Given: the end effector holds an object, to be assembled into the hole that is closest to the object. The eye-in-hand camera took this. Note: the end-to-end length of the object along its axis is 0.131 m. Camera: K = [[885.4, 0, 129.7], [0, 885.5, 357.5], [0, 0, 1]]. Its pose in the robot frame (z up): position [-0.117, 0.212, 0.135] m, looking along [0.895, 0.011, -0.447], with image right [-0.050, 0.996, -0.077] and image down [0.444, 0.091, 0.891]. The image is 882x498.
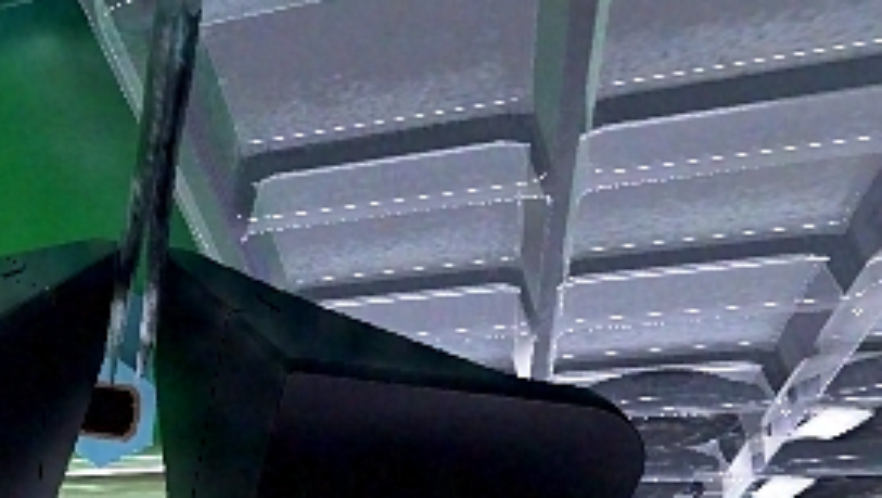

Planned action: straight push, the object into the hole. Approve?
Not yet. Tilt the object's back end 15 deg toward the bottom of the picture, pivoting on its leading end. Shift the object 4.5 mm to the left and 6.6 mm toward the bottom of the picture. Then slide it straight in.
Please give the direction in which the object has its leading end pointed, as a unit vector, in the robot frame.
[0.98, -0.01, -0.17]
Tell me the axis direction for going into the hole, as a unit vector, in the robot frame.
[0.91, 0.00, -0.42]
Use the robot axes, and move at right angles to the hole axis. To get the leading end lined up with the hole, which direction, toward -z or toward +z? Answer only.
+z
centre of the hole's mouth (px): (105,410)
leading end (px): (124,383)
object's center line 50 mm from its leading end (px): (134,309)
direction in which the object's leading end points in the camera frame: [-0.04, 0.28, 0.96]
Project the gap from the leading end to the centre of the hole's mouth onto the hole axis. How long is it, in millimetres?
Unclear when looking along the axis: roughly 0 to 14 mm. A look from the side would settle it.
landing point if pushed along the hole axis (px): (124,382)
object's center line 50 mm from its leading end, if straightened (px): (126,383)
